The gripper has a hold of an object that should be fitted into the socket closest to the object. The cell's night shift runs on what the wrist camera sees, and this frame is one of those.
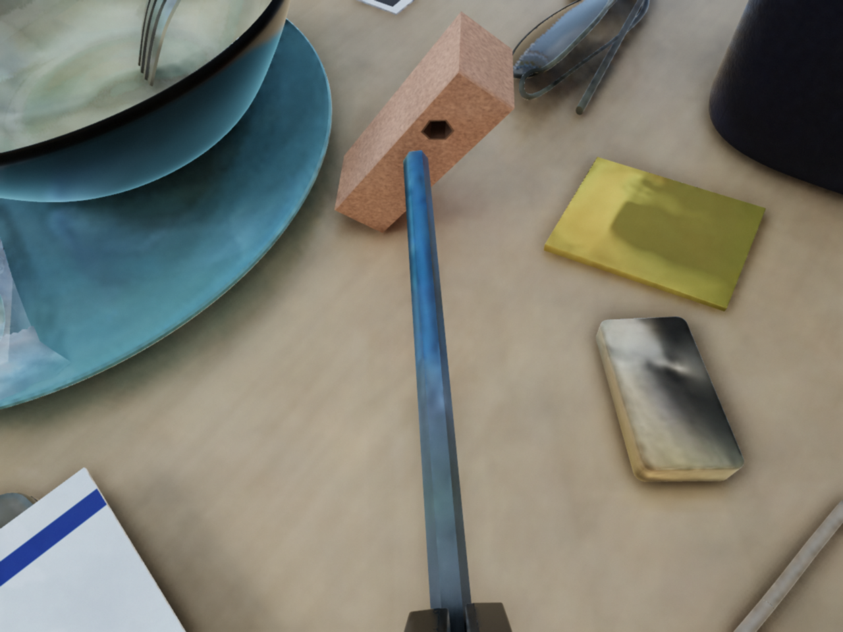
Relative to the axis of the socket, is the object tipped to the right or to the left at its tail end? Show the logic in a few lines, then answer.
Leading end at [415, 157]
50 mm back along its center line: [425, 287]
If it were straight, that would be at [403, 293]
The difference has a component of 21.9 px to the right
At about 3.84 px/mm, that's 21.9 / 3.84 = 5.7 mm
Its tail end leans asin(5.7 / 50) = 7° that way, so its leading end points to the left
So: Right

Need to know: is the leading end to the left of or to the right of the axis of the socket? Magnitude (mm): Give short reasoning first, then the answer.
Leading end at [415, 157], socket at [437, 129]
Gap along the axis ≈ 20.7 mm
Pushed straight in, it lands at [419, 112]
Its miss has a component of 19.5 px to the left
Scale that way ≈ 3.03 px/mm
Offset = 19.5 / 3.03 = 6.4 mm
So: Left, 6.4 mm

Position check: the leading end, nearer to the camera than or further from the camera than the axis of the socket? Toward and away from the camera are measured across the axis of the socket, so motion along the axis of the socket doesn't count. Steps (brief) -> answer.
Leading end at [415, 157], socket at [437, 129]
Gap along the axis ≈ 20.7 mm
Pushed straight in, it lands at [419, 112]
Its miss has a component of 16.3 px nearer to the camera
Scale that way ≈ 2.44 px/mm
Offset = 16.3 / 2.44 = 6.7 mm
So: Nearer

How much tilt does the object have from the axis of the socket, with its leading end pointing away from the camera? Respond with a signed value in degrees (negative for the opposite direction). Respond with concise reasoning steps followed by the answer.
If it were straight, the object would be seen about 44° from end-on
It's seen about 41° from end-on
Its tail end leans 44 - 41 = 3° nearer to the camera, so its leading end points further from the camera
So: 3

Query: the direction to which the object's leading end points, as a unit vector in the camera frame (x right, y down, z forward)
[-0.06, -0.83, 0.56]
